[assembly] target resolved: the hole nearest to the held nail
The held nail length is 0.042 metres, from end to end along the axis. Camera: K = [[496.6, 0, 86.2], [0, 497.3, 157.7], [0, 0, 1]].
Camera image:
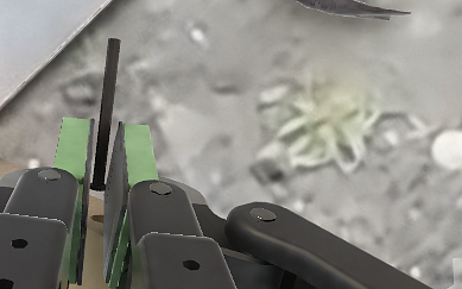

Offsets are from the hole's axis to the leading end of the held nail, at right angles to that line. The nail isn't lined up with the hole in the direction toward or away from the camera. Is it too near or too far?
Too near
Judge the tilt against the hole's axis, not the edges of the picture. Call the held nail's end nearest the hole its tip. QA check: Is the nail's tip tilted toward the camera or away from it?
The tip is tilted 5° away from the camera.
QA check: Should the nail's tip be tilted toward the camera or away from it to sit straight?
The tip should be tilted 5° toward the camera.
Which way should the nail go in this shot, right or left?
It should go right.
